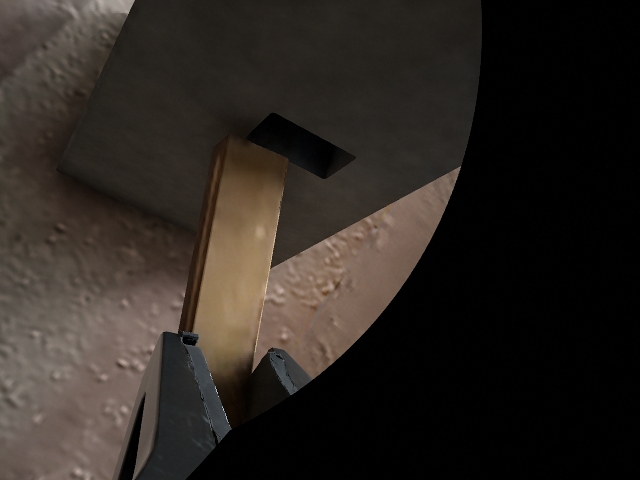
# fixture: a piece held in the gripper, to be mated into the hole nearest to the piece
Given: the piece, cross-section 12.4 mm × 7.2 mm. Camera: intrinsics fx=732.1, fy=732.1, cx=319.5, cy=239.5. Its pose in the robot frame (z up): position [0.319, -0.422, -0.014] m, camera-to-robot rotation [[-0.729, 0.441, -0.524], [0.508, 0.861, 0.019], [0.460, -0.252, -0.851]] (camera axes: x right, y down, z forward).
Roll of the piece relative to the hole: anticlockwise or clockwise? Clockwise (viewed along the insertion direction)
Clockwise
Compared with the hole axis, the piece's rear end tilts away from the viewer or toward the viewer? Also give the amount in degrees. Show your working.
If it were straight, the piece would be seen about 61° from end-on
It's seen about 66° from end-on
Its rear end leans 66 - 61 = 5° away from the viewer, so its leading end points toward the viewer
Answer: Away, 5 degrees
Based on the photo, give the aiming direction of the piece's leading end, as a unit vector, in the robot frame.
[-0.67, -0.74, 0.03]
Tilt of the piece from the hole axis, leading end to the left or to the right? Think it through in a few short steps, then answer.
Leading end at (251, 149)
30 mm back along its center line: (223, 310)
If it were straight, that would be at (196, 300)
The difference has a component of 28.5 px to the right
At about 6.03 px/mm, that's 28.5 / 6.03 = 4.7 mm
Its rear end leans asin(4.7 / 30) = 9° that way, so its leading end points to the left
Answer: Left
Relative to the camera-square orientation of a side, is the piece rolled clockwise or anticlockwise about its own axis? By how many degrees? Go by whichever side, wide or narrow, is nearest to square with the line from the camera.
Clockwise, 21 degrees
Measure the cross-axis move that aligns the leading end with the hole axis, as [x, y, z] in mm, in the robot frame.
[-4.6, 5.9, 4.0]
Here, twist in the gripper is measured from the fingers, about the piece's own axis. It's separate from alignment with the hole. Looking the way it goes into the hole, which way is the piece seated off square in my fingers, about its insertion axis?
Clockwise
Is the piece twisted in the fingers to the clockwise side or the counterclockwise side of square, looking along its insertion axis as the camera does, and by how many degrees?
the clockwise side, 5 degrees
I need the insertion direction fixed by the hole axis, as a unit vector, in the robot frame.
[-0.79, -0.61, 0.00]
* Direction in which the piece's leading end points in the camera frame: [0.13, -0.94, 0.31]
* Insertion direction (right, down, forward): [0.26, -0.88, 0.40]
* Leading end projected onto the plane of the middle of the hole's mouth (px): (255, 137)
